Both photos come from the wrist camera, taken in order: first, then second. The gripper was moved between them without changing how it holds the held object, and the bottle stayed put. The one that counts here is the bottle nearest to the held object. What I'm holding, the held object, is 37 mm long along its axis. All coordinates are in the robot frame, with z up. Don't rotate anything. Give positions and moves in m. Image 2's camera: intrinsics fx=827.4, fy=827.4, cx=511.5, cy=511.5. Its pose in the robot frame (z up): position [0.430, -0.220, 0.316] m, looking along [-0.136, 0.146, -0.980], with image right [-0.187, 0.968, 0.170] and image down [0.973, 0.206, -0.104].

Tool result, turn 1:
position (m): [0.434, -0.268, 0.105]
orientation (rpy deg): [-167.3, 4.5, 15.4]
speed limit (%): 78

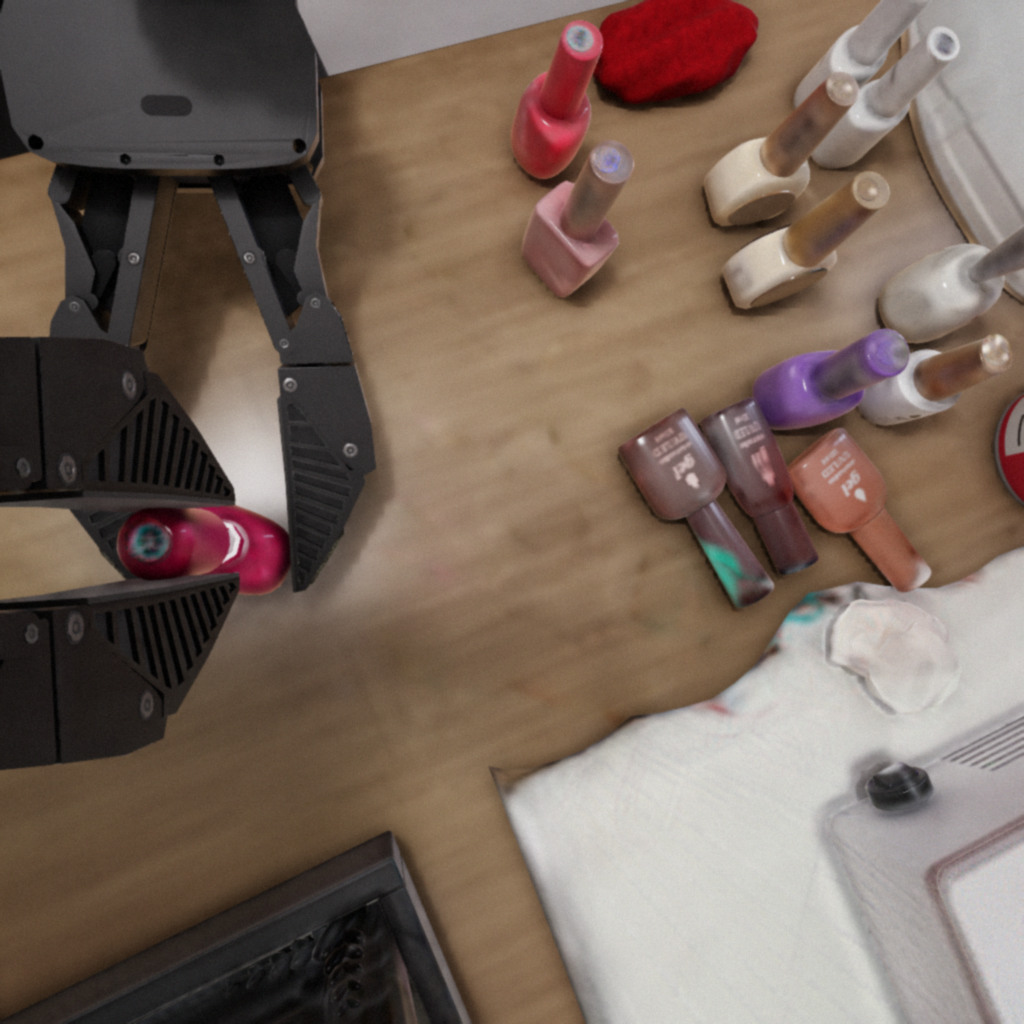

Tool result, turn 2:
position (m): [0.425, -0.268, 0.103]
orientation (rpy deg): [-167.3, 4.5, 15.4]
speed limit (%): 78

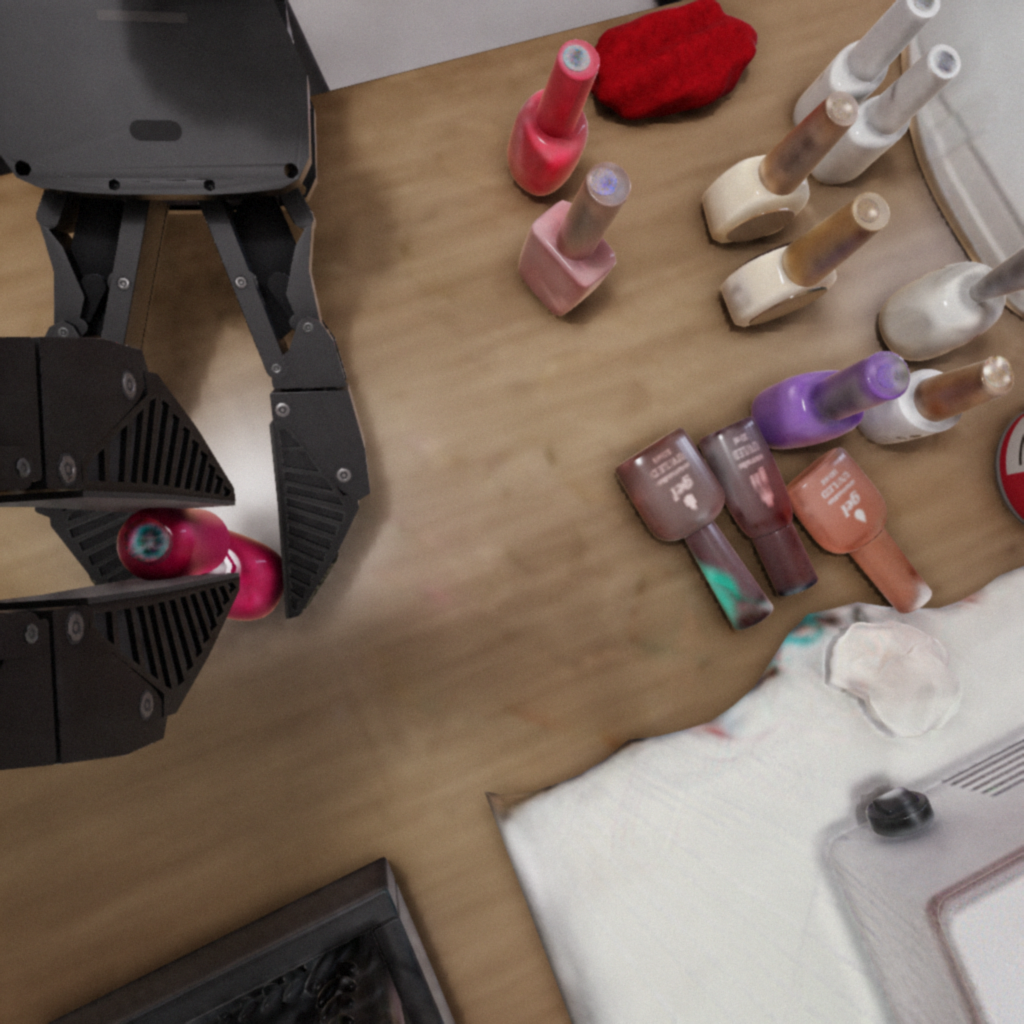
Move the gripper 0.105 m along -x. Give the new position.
[0.320, -0.268, 0.103]

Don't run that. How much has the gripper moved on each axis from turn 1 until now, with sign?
[-0.009, 0.000, -0.002]

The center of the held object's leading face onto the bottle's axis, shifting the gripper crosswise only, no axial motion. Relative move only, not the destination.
[0.007, -0.001, 0.000]
